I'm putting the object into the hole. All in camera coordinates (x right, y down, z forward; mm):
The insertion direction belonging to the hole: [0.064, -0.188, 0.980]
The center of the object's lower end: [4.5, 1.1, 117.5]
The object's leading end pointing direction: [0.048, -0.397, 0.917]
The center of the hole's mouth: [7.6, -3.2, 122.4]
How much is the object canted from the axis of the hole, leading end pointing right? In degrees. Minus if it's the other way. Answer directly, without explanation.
-0.8
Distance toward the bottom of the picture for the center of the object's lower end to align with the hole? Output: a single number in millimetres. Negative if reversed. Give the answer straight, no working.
-3.3
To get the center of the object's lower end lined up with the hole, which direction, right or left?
right
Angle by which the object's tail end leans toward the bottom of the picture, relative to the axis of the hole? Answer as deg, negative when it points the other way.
12.5
